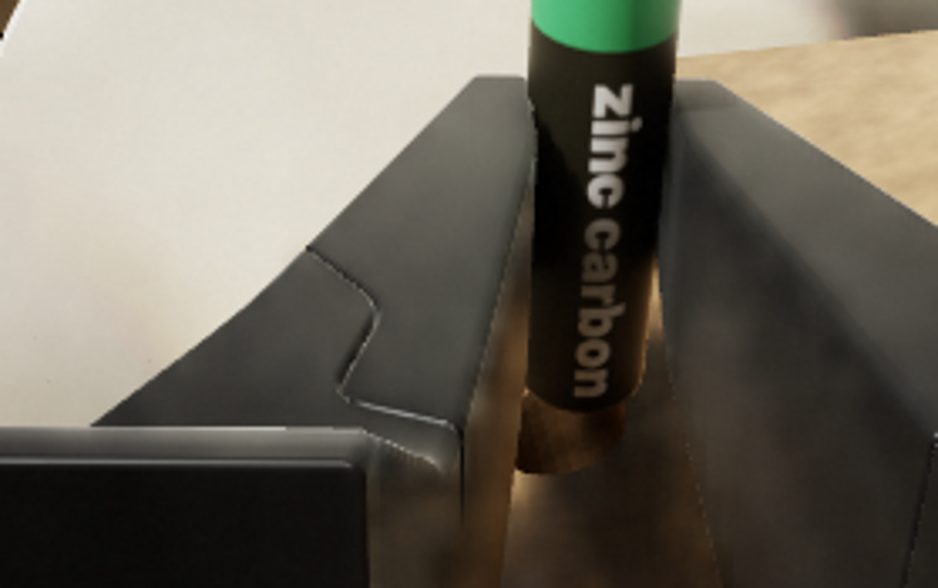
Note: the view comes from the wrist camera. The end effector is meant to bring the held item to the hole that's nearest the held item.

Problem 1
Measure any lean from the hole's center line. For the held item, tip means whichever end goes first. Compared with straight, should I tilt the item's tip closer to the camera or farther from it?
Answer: Closer to the camera.
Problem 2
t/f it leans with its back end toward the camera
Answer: true
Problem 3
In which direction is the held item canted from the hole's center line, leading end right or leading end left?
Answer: Left
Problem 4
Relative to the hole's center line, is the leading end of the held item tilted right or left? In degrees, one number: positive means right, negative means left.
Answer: -13
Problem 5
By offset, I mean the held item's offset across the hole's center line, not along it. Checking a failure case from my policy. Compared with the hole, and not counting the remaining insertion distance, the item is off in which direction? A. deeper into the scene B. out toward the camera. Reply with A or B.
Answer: A
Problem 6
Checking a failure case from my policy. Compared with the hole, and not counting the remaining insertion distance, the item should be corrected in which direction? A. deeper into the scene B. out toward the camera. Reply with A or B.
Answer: B
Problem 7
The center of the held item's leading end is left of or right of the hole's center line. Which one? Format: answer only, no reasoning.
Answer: Right
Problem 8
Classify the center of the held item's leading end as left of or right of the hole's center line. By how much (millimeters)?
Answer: Right, 2 mm
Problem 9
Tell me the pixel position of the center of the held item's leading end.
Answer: (578, 380)
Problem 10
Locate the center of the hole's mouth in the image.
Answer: (558, 426)
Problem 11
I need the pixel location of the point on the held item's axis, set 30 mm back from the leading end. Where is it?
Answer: (601, 69)
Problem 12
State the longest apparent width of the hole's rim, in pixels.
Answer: 137 px
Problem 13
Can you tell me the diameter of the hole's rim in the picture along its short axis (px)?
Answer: 89 px
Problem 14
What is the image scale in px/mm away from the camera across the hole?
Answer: 8.0
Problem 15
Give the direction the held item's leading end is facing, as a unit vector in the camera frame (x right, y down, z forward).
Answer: [-0.02, 0.83, 0.55]
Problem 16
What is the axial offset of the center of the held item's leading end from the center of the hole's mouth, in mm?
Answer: 3 mm
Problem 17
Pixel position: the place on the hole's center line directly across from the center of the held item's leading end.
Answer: (551, 398)
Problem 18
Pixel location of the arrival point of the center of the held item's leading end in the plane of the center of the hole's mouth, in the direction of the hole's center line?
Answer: (585, 409)
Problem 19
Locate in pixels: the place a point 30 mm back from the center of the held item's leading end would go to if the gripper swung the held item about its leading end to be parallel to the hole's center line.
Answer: (495, 54)
